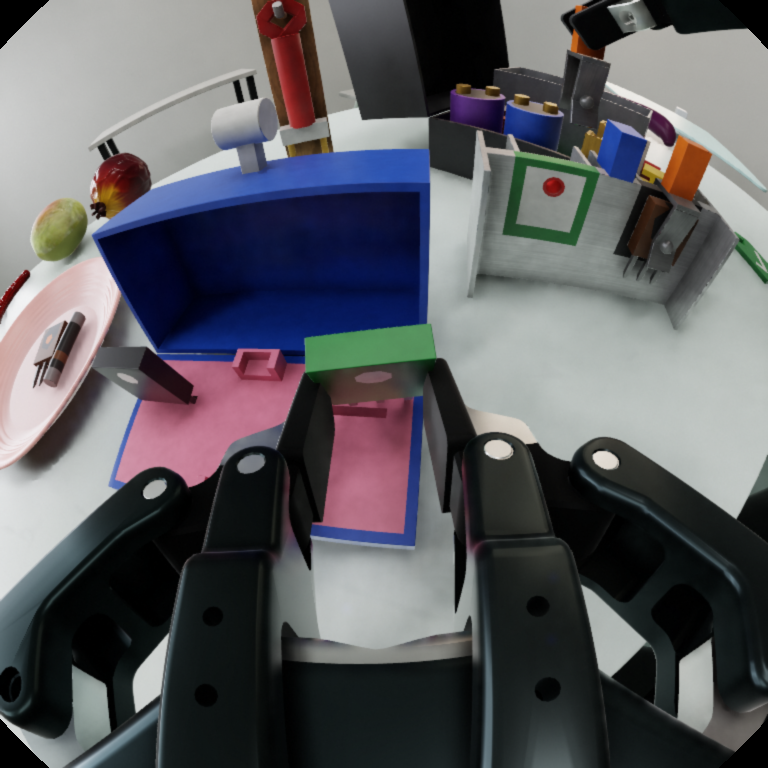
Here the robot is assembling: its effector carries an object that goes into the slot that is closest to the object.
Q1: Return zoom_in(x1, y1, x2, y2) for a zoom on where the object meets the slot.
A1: zoom_in(260, 260, 500, 500)
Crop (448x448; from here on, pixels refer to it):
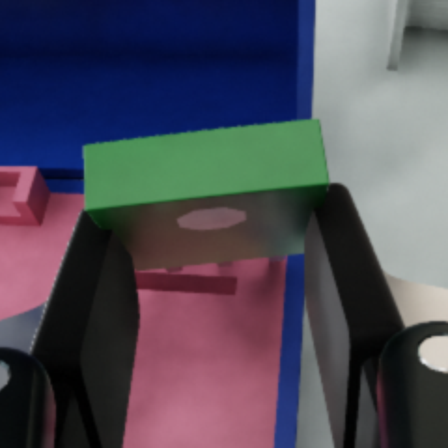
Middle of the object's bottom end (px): (225, 263)
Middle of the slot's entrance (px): (175, 282)
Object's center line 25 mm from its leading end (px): (218, 229)
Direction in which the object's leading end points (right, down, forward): [0.04, 0.28, 0.96]
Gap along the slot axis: 1.2 mm
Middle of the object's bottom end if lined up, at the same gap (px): (174, 280)
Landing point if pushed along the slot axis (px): (226, 266)

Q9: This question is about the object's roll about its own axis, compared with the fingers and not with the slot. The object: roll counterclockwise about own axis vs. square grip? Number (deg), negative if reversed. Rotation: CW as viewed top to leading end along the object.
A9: 2

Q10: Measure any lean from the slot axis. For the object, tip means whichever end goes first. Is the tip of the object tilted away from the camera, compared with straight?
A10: Yes

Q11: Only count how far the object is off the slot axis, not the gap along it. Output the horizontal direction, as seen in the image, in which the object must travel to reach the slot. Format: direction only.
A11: left

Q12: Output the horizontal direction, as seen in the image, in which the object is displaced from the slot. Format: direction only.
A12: right

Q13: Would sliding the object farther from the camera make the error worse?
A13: Yes

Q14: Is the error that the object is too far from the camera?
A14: Yes

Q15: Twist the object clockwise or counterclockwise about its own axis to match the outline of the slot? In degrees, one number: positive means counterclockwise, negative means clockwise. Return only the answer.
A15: -10
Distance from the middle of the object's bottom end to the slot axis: 10.8 mm
